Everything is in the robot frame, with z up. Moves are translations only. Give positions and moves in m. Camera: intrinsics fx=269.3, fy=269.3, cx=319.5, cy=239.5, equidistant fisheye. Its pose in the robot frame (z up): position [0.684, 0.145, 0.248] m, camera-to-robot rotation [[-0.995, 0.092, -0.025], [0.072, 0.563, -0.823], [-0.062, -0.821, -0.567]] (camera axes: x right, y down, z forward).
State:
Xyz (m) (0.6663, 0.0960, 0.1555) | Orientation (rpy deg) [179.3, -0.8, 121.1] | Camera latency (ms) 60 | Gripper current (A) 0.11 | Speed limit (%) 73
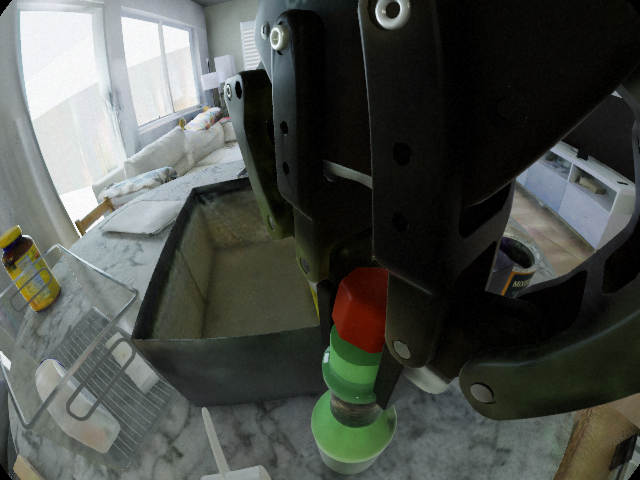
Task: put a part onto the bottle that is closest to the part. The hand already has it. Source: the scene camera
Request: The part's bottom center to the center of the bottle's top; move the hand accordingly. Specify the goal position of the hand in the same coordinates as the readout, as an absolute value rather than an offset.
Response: (0.6682, 0.0976, 0.1518)
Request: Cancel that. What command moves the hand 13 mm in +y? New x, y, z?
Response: (0.6663, 0.1090, 0.1555)
